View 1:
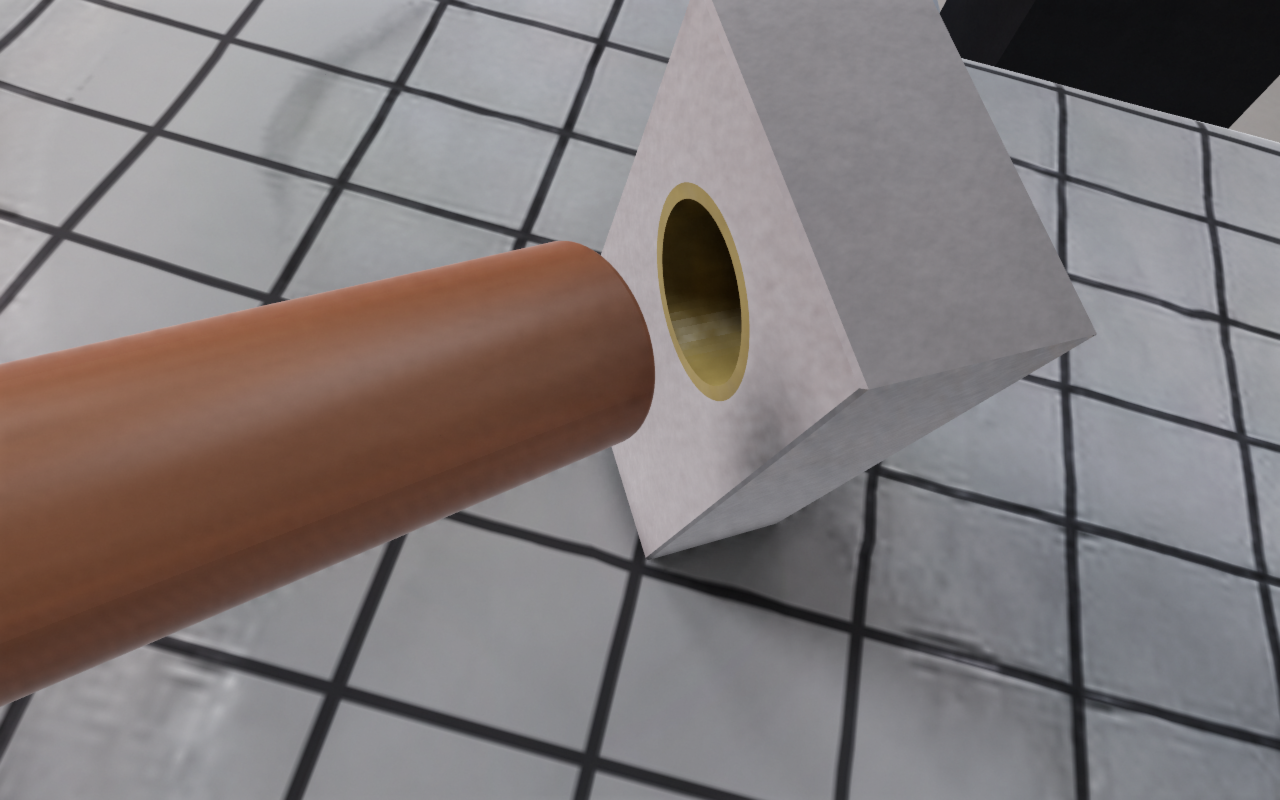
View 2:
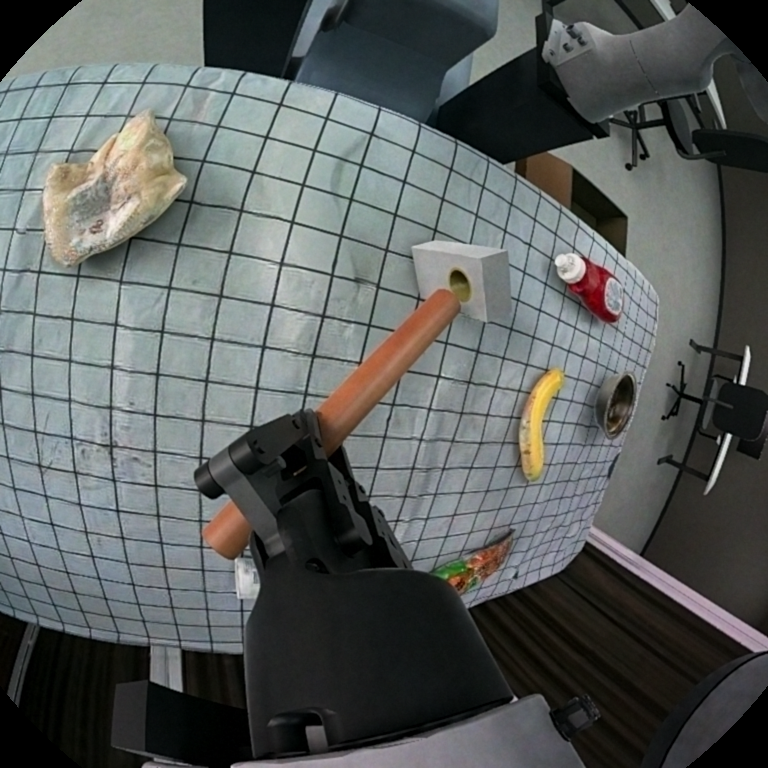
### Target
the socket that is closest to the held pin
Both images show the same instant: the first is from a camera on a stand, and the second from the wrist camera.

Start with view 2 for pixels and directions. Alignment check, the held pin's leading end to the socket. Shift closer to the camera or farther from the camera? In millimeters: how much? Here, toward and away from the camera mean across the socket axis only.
Farther, 4.5 mm

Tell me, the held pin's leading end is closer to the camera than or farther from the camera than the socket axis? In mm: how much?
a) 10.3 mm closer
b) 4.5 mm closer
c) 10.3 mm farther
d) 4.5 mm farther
b

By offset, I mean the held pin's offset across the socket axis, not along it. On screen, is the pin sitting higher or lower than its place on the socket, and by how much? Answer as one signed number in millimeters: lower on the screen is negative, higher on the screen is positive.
-9.5 mm

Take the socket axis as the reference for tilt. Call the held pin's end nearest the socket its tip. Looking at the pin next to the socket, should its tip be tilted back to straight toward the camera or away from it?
Its tip should be tilted back toward the camera.

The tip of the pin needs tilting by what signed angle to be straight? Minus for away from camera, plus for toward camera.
+11.8°

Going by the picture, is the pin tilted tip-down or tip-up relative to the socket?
tip-up
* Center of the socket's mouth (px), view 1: (698, 294)
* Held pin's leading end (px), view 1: (588, 343)
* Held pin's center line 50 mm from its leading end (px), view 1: (151, 484)
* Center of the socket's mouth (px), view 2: (459, 284)
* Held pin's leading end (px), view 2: (447, 301)
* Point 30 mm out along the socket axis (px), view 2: (430, 295)
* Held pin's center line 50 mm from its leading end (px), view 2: (411, 339)
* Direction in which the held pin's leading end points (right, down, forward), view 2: [0.62, -0.68, 0.39]
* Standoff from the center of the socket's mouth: 19.8 mm
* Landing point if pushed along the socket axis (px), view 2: (466, 294)
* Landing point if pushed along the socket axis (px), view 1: (731, 314)

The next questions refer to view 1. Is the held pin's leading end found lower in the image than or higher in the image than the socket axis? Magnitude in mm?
Lower, 3.5 mm

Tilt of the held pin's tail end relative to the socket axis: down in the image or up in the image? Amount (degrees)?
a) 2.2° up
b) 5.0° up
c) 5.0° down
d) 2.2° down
c

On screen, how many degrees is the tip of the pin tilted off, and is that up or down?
5.0°, up
